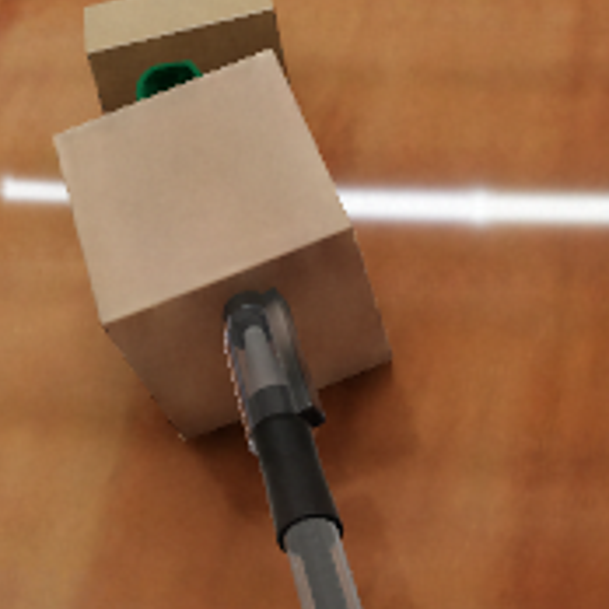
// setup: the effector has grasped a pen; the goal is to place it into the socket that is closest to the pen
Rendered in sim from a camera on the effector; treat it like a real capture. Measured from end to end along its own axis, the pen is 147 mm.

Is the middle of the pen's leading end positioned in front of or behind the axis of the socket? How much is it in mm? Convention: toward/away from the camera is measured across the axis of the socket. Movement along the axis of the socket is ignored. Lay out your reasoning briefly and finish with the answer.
Leading end at (251, 307), socket at (169, 87)
Gap along the axis ≈ 97.8 mm
Pushed straight in, it lands at (201, 103)
Its miss has a component of 21.8 px away from the viewer
Scale that way ≈ 3.16 px/mm
Offset = 21.8 / 3.16 = 6.9 mm
Answer: behind, 6.9 mm
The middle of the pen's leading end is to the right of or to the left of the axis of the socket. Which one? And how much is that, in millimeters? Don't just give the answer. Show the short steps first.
Leading end at (251, 307), socket at (169, 87)
Gap along the axis ≈ 97.8 mm
Pushed straight in, it lands at (201, 103)
Its miss has a component of 27.1 px to the right
Scale that way ≈ 3.54 px/mm
Offset = 27.1 / 3.54 = 7.7 mm
Answer: right, 7.7 mm
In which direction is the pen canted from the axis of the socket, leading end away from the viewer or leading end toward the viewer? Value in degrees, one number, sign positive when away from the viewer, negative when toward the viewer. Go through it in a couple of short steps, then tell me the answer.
If it were straight, the pen would be seen about 37° from end-on
It's seen about 38° from end-on
Its back end leans 38 - 37 = 1° away from the viewer, so its leading end points toward the viewer
Answer: -1
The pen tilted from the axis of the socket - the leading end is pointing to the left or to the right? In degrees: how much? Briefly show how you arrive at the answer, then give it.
Leading end at (251, 307)
50 mm back along its center line: (298, 468)
If it were straight, that would be at (292, 468)
The difference has a component of 5.3 px to the right
At about 5.57 px/mm, that's 5.3 / 5.57 = 1.0 mm
Its back end leans asin(1.0 / 50) = 1° that way, so its leading end points to the left
Answer: left, 1°
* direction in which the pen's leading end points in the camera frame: [-0.16, -0.41, 0.90]
